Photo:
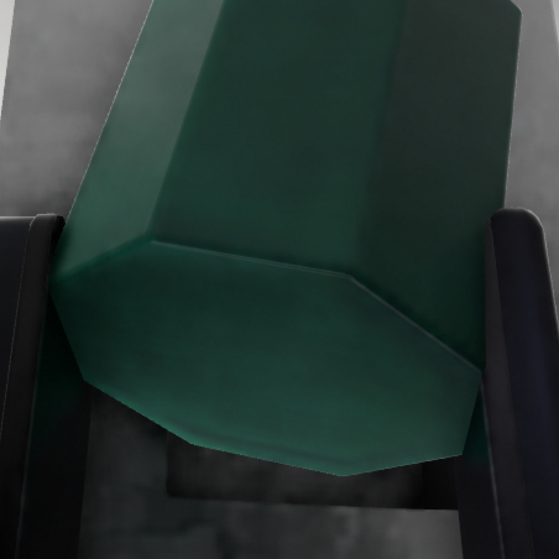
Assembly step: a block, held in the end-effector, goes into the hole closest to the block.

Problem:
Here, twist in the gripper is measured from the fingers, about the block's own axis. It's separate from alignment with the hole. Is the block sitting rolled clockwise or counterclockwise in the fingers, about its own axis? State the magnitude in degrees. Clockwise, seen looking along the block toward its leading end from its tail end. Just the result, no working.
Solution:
clockwise, 13°

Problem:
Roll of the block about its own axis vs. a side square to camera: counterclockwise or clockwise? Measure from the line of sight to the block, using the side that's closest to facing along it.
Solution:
clockwise

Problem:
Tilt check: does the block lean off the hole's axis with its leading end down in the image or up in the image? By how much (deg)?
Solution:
down, 11°

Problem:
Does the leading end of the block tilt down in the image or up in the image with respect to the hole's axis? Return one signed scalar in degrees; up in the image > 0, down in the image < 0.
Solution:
-11

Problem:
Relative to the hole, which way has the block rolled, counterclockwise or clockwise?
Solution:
clockwise

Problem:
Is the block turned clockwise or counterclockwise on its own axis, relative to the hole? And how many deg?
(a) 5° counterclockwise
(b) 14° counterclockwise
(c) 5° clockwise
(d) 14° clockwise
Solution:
d

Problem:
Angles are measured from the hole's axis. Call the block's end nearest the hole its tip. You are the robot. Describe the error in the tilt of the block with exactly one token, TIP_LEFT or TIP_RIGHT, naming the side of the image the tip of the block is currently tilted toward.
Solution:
TIP_RIGHT

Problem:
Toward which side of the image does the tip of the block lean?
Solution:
Right

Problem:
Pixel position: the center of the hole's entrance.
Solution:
(327, 323)

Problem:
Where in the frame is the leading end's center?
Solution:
(307, 285)

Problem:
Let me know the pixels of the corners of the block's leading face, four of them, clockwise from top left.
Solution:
(266, 129), (416, 152), (358, 482), (177, 443)

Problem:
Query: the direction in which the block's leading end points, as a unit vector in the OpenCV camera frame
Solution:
[0.06, 0.64, 0.76]

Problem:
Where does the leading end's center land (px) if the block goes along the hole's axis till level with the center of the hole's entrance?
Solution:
(279, 320)

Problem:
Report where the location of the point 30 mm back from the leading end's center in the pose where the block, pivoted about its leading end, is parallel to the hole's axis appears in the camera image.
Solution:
(397, 173)
